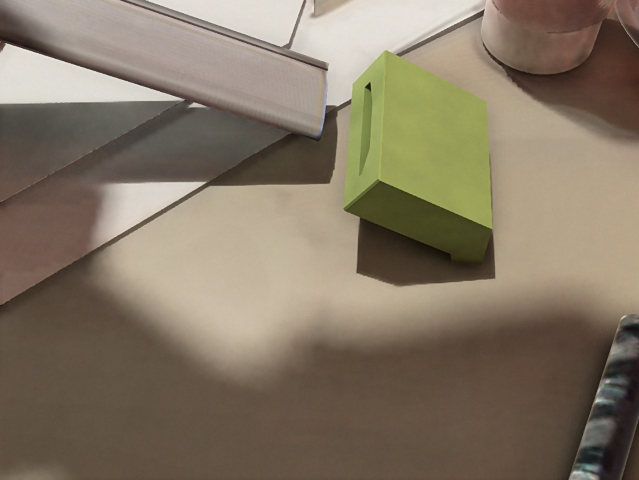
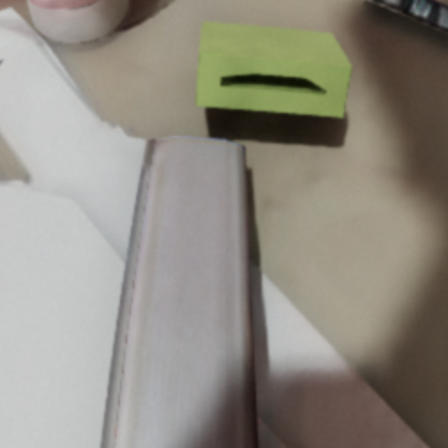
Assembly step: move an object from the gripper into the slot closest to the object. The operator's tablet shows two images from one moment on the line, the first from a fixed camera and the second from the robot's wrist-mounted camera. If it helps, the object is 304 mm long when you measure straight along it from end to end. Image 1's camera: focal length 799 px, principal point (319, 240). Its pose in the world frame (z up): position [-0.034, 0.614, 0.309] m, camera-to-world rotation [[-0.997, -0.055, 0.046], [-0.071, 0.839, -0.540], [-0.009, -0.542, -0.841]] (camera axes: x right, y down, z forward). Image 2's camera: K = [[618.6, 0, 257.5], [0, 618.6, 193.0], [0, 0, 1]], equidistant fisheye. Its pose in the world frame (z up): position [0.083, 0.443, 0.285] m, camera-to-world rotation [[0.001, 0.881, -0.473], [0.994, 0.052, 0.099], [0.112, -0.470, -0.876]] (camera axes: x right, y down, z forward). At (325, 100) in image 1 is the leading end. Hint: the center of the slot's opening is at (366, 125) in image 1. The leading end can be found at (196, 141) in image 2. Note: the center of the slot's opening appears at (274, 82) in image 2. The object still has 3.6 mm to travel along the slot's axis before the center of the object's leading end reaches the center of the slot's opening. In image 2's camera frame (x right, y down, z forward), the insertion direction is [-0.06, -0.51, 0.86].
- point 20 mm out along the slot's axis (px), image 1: (304, 97)
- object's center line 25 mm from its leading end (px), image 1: (248, 74)
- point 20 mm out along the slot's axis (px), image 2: (280, 108)
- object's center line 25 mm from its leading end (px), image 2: (192, 192)
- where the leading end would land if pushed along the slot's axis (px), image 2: (196, 136)
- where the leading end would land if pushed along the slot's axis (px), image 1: (334, 104)
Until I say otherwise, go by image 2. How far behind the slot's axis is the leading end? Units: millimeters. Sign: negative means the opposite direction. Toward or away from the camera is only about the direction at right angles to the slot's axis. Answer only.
16.4
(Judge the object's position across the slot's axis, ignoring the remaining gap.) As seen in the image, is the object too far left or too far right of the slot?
Too far left
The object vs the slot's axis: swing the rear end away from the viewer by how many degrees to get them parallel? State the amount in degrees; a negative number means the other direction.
-9
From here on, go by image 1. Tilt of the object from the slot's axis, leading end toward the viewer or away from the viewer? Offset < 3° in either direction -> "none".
toward
